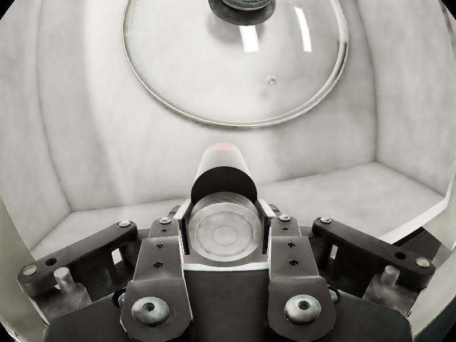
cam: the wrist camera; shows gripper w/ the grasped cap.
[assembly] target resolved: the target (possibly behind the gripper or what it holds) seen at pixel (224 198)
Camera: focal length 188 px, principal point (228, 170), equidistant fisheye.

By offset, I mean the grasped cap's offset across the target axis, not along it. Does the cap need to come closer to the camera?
Yes.

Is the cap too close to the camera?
No.
